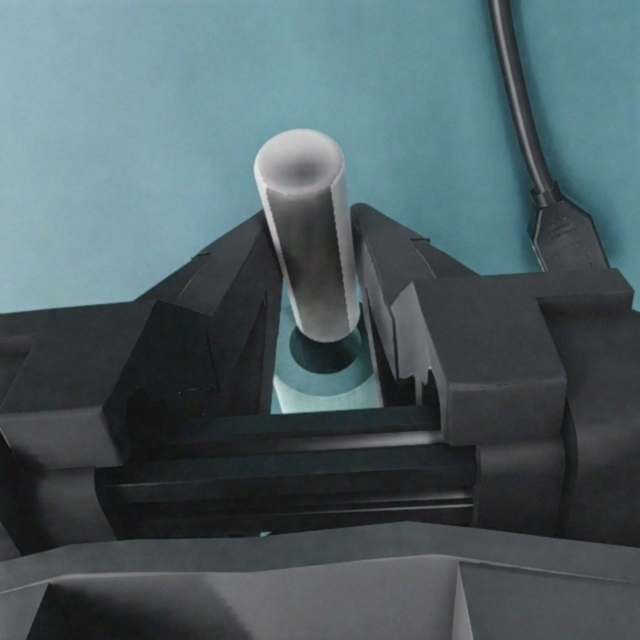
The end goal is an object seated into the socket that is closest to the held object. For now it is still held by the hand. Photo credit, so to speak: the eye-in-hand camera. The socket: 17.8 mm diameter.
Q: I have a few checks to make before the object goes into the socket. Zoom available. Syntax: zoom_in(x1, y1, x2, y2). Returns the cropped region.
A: zoom_in(150, 130, 490, 470)
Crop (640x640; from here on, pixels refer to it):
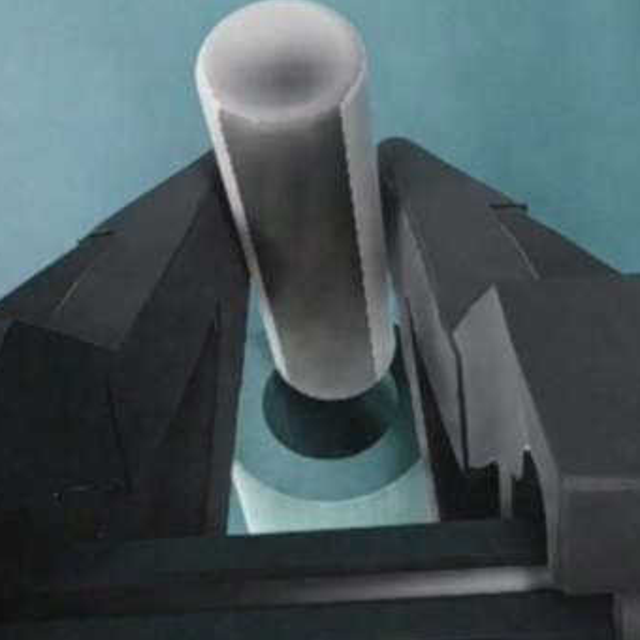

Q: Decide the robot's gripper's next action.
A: Tilt the object's tail end 3° to the far side, pivoting on its leading end. Move the object 1.5 mm left and 6.7 mm to the near side. Then slide it straight in.

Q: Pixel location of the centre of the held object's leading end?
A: (334, 350)

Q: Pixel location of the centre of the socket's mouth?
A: (329, 400)

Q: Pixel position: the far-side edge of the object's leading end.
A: (328, 299)

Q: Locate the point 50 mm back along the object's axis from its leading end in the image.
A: (293, 113)

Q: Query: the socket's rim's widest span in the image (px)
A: 136 px

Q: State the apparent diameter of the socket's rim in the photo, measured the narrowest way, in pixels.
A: 116 px

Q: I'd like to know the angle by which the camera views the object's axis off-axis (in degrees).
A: 28°

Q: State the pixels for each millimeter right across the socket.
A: 7.6

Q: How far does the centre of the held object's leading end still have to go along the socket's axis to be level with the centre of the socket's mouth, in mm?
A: 1.3 mm

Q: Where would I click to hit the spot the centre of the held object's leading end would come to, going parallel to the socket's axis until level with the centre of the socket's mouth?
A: (335, 355)
